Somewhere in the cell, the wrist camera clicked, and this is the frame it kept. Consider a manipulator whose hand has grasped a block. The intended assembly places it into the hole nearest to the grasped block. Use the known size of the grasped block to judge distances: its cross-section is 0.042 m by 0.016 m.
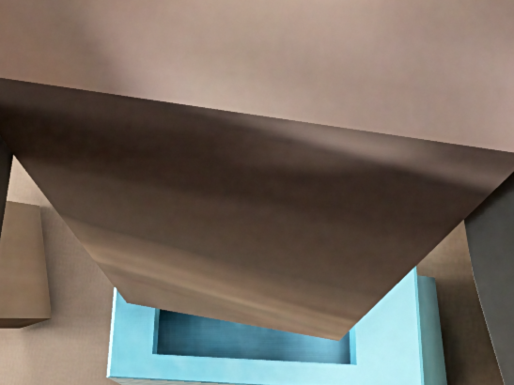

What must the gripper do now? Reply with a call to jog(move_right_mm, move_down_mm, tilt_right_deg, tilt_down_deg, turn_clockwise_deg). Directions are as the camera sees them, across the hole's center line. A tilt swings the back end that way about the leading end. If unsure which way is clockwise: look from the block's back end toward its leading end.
jog(3.5, 5.1, 0, 0, -7)

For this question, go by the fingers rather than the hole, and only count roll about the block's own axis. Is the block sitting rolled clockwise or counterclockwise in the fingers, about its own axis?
Clockwise

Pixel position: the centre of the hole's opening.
(254, 317)

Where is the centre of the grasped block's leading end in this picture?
(236, 280)

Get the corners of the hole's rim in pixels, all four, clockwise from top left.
(157, 272), (353, 281), (356, 365), (152, 354)

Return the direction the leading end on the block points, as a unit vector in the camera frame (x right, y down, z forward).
[0.06, 0.44, 0.90]

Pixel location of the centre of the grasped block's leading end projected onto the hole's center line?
(255, 306)

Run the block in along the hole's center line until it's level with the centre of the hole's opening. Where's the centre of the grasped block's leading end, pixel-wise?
(237, 293)

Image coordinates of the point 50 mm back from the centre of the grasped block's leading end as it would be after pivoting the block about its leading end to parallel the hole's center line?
(236, 222)
